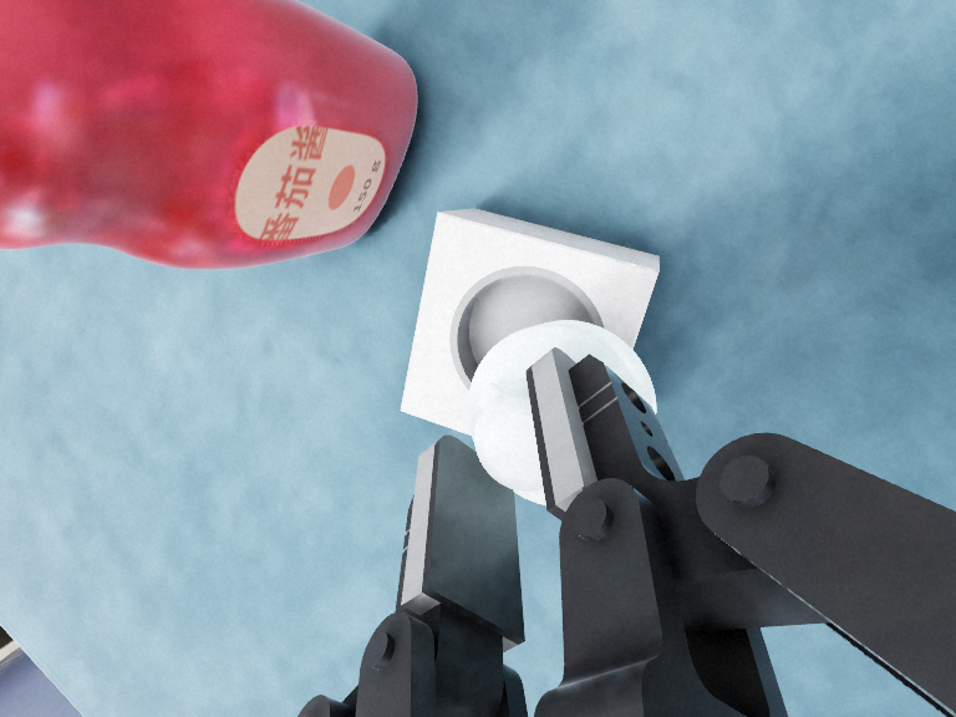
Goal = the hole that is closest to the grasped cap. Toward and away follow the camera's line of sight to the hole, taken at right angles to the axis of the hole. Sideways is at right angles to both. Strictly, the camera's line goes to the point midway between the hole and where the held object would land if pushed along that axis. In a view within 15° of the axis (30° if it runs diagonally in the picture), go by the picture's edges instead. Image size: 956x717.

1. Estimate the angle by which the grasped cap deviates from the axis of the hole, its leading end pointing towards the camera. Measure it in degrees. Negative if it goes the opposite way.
-3
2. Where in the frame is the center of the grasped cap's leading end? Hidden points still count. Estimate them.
(568, 404)
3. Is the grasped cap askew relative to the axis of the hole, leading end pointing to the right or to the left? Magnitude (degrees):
right, 10°
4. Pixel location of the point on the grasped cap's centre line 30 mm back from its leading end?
(526, 437)
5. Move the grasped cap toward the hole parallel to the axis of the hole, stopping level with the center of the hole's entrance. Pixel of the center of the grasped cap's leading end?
(583, 368)
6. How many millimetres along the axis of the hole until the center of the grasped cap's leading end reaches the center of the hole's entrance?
31 mm
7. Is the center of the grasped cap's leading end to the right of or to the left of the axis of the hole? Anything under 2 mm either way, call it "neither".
right
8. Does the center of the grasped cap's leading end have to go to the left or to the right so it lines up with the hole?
left
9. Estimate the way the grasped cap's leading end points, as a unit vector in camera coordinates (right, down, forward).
[0.42, -0.14, 0.90]
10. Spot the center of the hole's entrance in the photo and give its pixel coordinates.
(525, 346)
